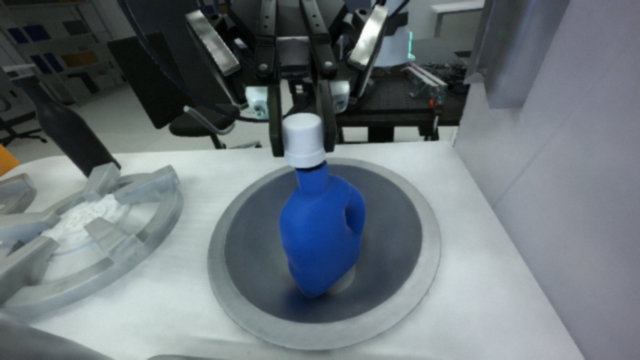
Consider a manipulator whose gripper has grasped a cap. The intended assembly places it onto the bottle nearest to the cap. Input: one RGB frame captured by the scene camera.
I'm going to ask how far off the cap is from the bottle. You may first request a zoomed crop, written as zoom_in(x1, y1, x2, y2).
zoom_in(260, 110, 360, 210)
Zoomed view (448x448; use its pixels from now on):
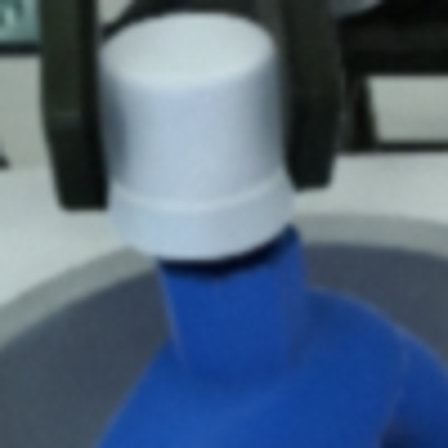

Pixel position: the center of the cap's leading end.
(201, 207)

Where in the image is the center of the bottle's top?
(224, 238)

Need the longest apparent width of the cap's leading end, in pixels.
191 px

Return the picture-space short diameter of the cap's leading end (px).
100 px

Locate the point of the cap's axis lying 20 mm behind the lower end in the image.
(188, 67)

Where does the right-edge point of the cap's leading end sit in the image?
(295, 197)

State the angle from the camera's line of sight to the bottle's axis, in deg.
56°

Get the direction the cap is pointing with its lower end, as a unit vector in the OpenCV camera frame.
[0.04, 0.79, 0.61]

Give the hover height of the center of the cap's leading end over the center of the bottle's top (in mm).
4.4 mm

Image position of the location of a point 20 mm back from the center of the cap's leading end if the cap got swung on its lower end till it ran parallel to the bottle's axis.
(176, 70)
